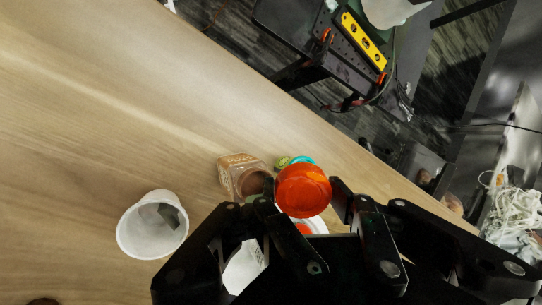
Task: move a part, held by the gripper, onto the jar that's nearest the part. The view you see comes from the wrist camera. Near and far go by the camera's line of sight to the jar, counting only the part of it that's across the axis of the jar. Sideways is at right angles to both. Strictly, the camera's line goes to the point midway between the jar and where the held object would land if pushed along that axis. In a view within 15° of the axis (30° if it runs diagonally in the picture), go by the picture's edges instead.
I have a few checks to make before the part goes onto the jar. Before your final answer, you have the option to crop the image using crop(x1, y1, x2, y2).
crop(200, 110, 340, 250)
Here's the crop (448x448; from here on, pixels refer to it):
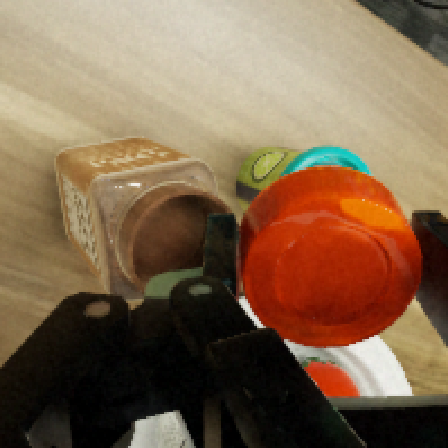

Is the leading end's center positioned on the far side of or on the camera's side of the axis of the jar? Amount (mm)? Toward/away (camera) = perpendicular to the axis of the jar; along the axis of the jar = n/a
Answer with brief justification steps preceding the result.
Leading end at (322, 242), jar at (186, 249)
Gap along the axis ≈ 41.6 mm
Pushed straight on, it lands at (250, 208)
Its miss has a component of 34.9 px away from the camera
Scale that way ≈ 2.85 px/mm
Offset = 34.9 / 2.85 = 12.2 mm
Final answer: 12.2 mm to the far side

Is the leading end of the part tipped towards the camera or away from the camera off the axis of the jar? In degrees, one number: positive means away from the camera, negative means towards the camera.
+10

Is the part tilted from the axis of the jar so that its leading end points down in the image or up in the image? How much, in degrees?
25 deg up

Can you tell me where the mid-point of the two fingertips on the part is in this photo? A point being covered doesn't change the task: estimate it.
(320, 242)

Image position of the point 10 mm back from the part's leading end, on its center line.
(329, 264)

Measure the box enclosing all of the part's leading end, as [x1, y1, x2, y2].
[237, 165, 406, 312]

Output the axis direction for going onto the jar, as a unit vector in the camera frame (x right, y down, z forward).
[-0.41, -0.11, 0.90]

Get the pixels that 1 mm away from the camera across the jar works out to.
2.9

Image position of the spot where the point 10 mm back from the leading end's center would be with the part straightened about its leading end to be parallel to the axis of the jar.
(344, 253)
